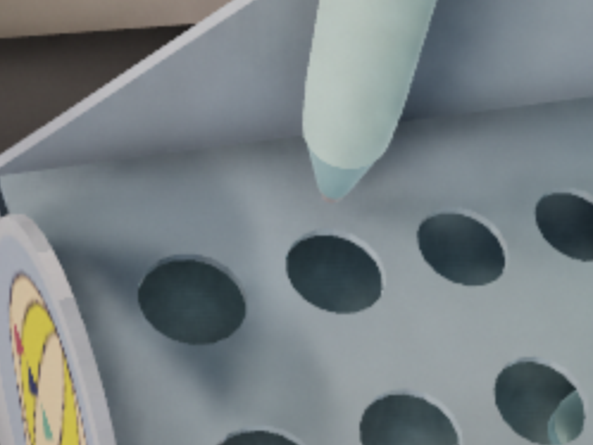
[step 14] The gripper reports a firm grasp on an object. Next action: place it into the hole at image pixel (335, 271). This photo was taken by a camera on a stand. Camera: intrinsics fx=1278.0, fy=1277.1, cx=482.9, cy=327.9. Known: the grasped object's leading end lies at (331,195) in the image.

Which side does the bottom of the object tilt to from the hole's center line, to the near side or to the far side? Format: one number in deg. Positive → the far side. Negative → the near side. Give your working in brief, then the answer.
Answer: Bottom at (331,195)
30 mm back along its center line: (368,38)
If it were straight, that would be at (403,4)
The difference has a component of 39.8 px to the near side
At about 6.86 px/mm, that's 39.8 / 6.86 = 5.8 mm
Its rear end leans asin(5.8 / 30) = 11° that way, so its bottom points to the far side
Answer: 11

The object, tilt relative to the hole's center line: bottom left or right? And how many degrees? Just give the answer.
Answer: right, 4°

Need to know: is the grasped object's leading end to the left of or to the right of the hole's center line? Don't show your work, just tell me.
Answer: left

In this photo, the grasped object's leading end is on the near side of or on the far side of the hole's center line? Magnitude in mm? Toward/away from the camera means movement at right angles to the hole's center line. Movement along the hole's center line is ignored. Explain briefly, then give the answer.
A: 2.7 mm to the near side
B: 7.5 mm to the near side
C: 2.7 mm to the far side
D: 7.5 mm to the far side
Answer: Bottom at (331,195), hole at (335,271)
Gap along the axis ≈ 3.5 mm
Pushed straight in, it lands at (324,213)
Its miss has a component of 49.5 px to the far side
Scale that way ≈ 6.62 px/mm
Offset = 49.5 / 6.62 = 7.5 mm
Answer: D
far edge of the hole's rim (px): (350,234)
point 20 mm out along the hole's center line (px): (382,159)
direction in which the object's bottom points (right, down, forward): [-0.22, 0.41, 0.89]
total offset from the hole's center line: 8.3 mm
